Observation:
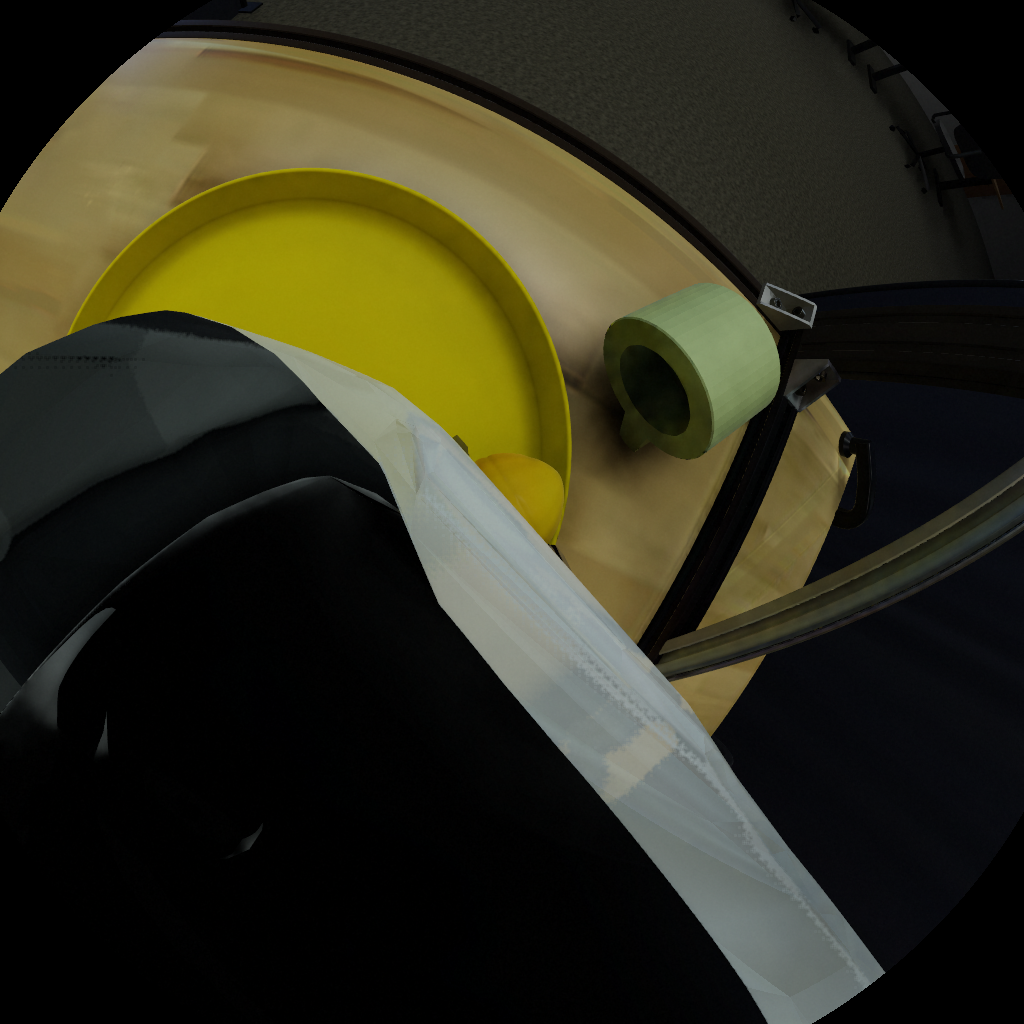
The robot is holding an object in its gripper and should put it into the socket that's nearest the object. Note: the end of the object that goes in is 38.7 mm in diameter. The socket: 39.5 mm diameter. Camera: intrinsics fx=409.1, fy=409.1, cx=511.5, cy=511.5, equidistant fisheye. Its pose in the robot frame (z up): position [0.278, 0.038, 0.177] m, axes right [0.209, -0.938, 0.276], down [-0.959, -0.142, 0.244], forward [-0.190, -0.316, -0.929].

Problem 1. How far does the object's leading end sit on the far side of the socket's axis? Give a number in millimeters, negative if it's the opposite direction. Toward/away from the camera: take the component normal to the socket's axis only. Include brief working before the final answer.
Leading end at [558, 475], socket at [653, 391]
Gap along the axis ≈ 51.4 mm
Pushed straight in, it lands at [667, 405]
Its miss has a component of 4.9 px nearer to the camera
Scale that way ≈ 1.35 px/mm
Offset = 4.9 / 1.35 = 3.6 mm
Answer: -3.6

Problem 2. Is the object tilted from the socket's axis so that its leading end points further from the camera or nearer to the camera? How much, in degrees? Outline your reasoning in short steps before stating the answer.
Leading end at [558, 475]
10 mm back along its center line: [533, 490]
If it were straight, that would be at [534, 491]
The difference has a component of 0.4 px further from the camera
At about 0.54 px/mm, that's 0.4 / 0.54 = 0.7 mm
Its back end leans asin(0.7 / 10) = 4° that way, so its leading end points nearer to the camera
Answer: nearer, 4°

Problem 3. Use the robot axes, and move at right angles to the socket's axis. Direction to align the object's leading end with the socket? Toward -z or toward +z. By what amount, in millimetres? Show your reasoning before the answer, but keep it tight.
Move toward the bottom of the picture ≈ -7.6 mm, along [-0.70, -0.64, 0.32]
Move further from the camera ≈ 3.6 mm, along [-0.23, -0.21, -0.95]
z: -7.6 × 0.32 + 3.6 × -0.95 = -5.9 mm
Answer: -z, 5.9 mm

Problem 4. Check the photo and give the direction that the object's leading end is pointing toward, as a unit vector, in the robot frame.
[0.68, -0.73, 0.07]

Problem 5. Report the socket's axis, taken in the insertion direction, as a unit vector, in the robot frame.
[0.67, -0.74, 0.00]

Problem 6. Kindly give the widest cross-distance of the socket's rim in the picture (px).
102 px

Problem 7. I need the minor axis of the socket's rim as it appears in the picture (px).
52 px

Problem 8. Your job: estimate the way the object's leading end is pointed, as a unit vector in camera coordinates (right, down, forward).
[0.85, -0.53, 0.03]
